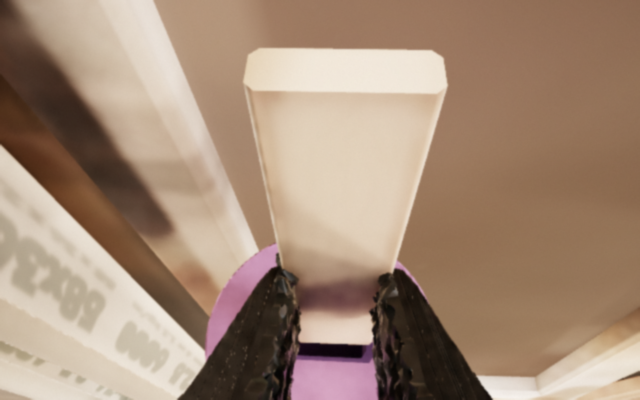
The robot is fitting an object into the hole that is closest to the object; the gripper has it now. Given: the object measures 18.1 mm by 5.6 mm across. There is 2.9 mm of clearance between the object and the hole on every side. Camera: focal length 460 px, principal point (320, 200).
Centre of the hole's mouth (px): (320, 333)
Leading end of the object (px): (334, 331)
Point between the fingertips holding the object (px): (336, 282)
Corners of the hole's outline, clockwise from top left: (277, 310), (366, 314), (366, 358), (273, 354)
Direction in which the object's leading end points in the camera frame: [0.02, 0.54, 0.84]
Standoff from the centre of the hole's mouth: 1.12 cm
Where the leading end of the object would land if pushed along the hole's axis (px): (335, 344)
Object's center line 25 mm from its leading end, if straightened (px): (334, 293)
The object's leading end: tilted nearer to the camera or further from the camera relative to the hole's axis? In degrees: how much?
0°
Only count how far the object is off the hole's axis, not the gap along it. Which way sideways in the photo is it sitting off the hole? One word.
right
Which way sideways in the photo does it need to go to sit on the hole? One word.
left
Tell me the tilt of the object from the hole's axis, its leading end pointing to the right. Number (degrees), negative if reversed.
-1
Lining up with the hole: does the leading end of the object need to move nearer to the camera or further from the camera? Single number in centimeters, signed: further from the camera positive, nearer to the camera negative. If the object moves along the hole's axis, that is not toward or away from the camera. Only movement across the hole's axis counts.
+0.30
